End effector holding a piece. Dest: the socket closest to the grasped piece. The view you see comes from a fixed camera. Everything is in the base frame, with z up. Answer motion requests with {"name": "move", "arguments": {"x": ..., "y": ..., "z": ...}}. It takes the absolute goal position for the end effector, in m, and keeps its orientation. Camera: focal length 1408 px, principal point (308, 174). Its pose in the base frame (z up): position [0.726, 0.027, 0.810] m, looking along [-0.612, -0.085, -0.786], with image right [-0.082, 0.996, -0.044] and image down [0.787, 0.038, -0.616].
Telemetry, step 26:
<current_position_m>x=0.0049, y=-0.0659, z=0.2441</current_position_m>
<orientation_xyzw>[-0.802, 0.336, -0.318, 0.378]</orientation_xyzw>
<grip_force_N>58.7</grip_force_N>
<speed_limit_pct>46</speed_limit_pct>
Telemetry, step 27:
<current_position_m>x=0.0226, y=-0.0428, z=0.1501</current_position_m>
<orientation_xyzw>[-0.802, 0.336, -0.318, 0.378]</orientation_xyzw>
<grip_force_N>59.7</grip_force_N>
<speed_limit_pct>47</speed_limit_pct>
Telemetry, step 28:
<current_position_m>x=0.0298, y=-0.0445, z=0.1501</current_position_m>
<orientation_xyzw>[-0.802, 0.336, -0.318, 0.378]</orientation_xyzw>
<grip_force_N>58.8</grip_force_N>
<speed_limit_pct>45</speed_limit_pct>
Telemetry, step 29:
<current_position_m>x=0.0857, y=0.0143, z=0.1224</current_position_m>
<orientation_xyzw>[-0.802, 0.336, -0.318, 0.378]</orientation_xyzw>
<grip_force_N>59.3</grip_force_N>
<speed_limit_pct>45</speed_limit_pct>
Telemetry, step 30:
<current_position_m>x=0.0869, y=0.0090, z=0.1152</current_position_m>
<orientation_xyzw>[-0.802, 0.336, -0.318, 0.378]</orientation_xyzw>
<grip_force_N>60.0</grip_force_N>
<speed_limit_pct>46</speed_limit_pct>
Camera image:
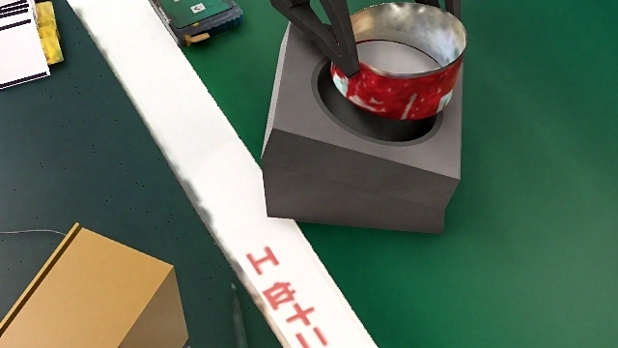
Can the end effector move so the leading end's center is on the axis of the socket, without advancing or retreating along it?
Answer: {"name": "move", "arguments": {"x": 0.0999, "y": 0.0022, "z": 0.1193}}
